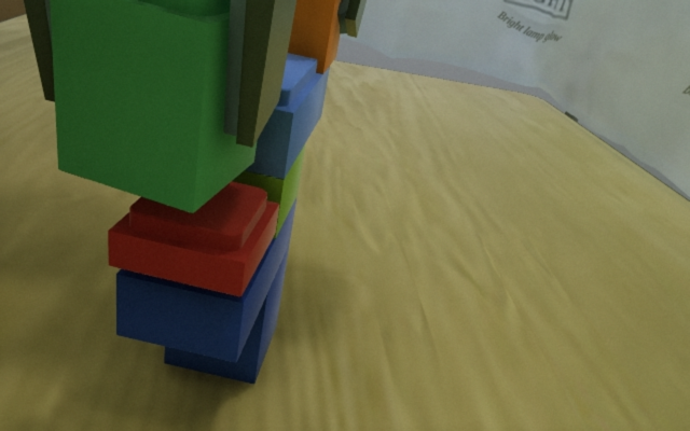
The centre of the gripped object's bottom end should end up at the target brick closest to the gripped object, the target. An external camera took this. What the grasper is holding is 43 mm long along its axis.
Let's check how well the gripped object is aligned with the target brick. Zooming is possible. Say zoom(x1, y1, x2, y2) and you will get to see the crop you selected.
zoom(0, 0, 420, 420)
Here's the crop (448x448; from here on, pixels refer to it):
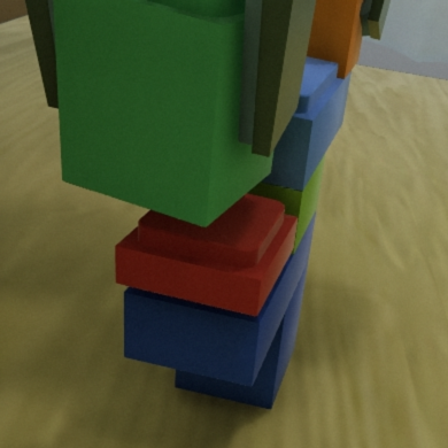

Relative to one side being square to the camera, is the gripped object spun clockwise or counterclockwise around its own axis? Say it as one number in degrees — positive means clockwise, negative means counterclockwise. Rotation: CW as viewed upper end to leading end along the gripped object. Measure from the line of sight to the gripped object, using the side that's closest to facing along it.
+30

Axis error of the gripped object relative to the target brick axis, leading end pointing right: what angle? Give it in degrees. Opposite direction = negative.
-1

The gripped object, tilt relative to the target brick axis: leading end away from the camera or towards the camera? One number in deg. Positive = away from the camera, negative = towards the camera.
+2

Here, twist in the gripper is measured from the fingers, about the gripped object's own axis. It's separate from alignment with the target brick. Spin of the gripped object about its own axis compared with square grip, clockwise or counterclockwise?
Clockwise

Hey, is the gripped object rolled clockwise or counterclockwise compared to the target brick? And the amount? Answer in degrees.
Clockwise, 7°

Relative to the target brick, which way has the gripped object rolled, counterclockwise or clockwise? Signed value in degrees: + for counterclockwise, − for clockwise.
-7

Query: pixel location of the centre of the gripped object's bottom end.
(175, 176)

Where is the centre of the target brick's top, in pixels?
(216, 211)

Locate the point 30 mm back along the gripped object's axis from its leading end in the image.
(183, 40)

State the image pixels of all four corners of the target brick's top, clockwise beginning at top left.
(131, 223), (184, 177), (288, 201), (255, 252)

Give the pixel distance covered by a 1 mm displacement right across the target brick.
4.5

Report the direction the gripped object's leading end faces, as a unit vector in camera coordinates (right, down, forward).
[-0.20, 0.86, 0.47]

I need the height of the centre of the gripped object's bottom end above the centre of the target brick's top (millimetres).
7.4 mm

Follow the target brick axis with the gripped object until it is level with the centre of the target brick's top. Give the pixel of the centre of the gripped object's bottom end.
(174, 206)
